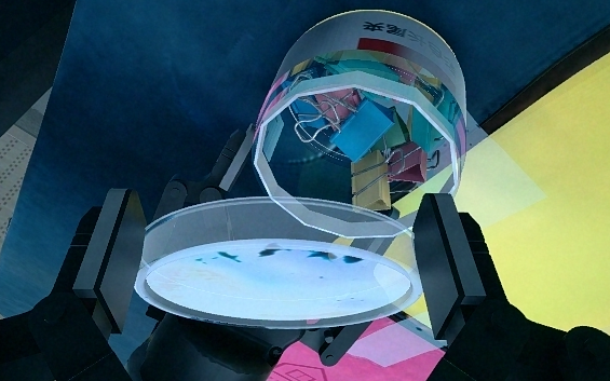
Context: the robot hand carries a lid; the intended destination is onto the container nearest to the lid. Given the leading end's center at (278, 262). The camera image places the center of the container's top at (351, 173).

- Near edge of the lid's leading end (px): (296, 196)
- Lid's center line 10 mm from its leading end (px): (277, 288)
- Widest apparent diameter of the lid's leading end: 285 px
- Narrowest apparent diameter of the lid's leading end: 104 px
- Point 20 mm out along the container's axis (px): (344, 203)
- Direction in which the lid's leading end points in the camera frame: [0.02, -0.90, 0.44]
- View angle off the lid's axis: 70°
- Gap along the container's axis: 64.6 mm
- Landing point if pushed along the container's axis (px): (311, 151)
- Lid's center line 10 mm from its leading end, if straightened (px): (271, 284)
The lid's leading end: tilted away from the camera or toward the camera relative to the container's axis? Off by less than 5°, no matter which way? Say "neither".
Toward
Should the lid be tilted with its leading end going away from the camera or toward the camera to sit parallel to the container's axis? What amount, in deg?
Away, 14°
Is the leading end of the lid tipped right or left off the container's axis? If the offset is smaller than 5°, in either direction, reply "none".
Left
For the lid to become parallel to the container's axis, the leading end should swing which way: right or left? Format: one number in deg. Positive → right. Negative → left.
14
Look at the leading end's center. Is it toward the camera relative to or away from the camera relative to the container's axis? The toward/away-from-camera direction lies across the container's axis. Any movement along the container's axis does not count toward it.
Toward
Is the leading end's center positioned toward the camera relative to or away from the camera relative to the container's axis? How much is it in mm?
Toward, 7.5 mm
